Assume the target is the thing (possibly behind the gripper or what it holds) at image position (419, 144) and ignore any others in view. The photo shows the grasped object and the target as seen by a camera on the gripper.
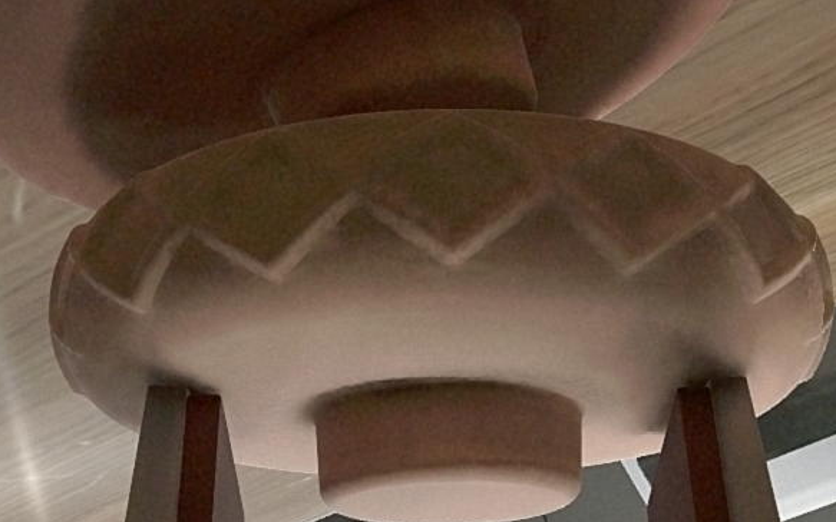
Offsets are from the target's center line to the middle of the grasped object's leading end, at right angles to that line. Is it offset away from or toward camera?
Away

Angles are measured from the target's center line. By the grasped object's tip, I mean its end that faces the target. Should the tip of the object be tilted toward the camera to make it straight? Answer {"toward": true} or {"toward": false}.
{"toward": true}

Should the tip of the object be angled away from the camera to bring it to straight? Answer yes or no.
no

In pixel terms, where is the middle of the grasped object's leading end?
[445, 252]

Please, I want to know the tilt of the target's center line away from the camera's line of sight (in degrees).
66.0°

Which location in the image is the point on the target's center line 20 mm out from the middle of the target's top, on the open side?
[477, 328]

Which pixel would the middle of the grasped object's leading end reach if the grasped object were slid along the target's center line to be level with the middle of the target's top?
[420, 172]

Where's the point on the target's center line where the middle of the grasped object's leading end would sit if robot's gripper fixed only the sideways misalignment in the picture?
[445, 227]
